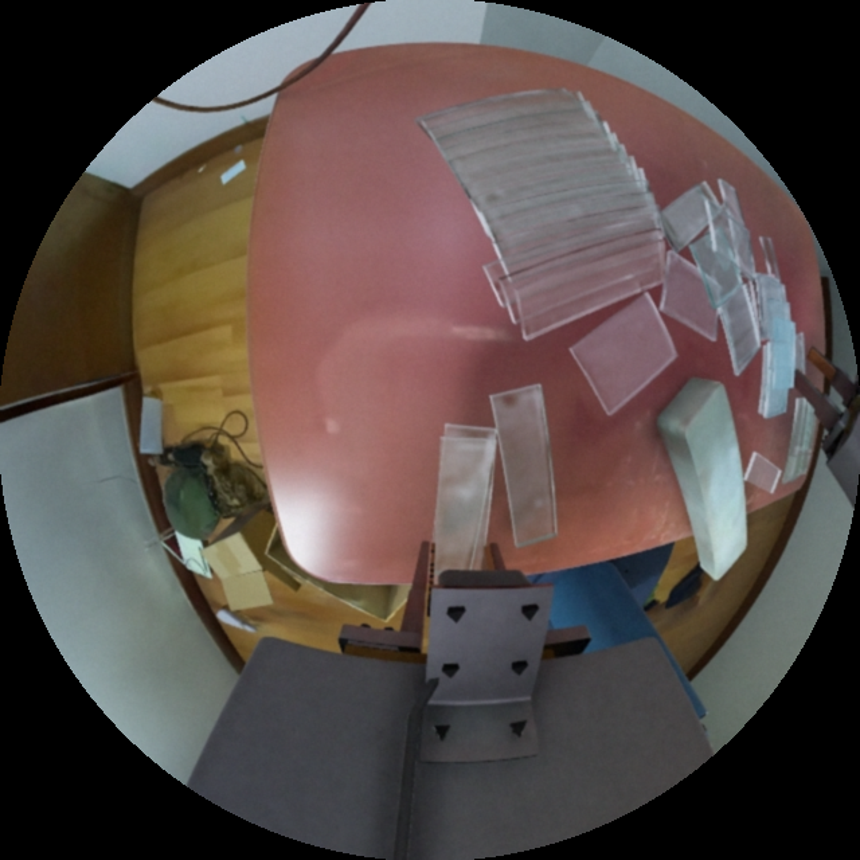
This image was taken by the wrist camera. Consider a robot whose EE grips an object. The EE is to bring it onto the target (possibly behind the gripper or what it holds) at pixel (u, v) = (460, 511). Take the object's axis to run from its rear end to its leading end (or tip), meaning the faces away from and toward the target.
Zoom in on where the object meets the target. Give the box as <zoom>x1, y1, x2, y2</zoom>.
<zoom>250, 290, 560, 600</zoom>
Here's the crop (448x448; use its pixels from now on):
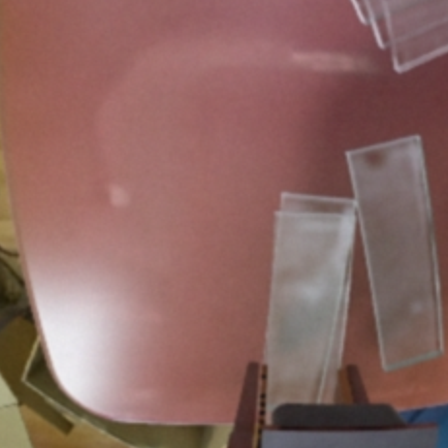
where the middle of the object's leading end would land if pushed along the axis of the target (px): x=302, y=329
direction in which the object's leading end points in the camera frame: [0.03, -0.14, 0.99]
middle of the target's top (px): x=303, y=319
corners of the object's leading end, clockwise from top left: x=275, y=210, x=354, y=214, x=327, y=441, x=262, y=440
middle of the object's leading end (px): x=305, y=341
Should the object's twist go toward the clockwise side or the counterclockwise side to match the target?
clockwise
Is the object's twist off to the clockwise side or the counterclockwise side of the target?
counterclockwise
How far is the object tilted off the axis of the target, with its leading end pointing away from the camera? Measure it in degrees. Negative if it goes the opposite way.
+7
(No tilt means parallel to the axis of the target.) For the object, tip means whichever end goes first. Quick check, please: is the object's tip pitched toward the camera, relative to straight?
No
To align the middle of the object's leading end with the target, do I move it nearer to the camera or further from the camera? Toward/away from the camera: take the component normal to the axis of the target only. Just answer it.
nearer
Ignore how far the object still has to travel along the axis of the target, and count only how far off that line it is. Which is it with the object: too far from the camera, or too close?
Too far from the camera, 4 mm.
